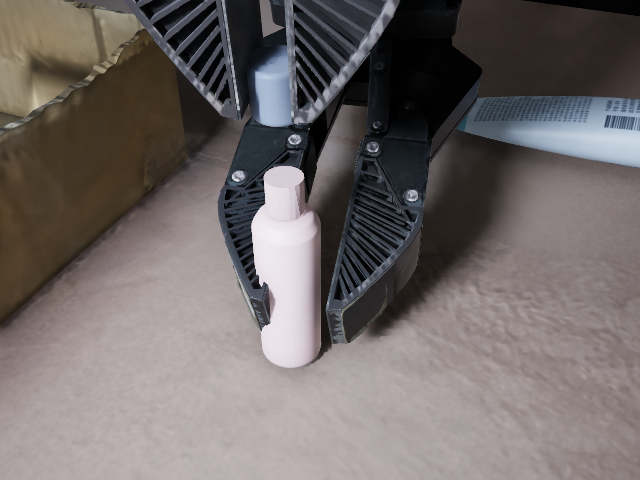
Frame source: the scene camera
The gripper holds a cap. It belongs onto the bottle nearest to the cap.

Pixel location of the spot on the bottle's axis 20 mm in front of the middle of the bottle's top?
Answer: (281, 112)

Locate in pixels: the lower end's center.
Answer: (280, 110)

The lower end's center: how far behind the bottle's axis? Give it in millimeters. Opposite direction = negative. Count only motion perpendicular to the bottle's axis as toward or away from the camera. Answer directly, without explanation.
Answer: -2.5

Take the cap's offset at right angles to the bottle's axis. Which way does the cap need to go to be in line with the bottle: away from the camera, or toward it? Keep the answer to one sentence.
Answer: It needs to go away from the camera.

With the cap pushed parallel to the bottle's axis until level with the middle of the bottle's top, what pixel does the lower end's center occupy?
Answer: (283, 181)

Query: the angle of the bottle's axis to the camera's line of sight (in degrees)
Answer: 58

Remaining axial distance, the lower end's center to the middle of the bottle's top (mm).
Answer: 21.7 mm

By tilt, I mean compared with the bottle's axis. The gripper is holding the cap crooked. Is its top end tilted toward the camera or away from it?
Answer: toward

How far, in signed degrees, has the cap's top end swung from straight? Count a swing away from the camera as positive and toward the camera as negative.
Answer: -8°

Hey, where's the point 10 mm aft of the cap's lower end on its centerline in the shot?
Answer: (276, 77)

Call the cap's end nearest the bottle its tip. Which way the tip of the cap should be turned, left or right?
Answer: It should be turned to the left.

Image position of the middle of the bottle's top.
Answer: (283, 176)
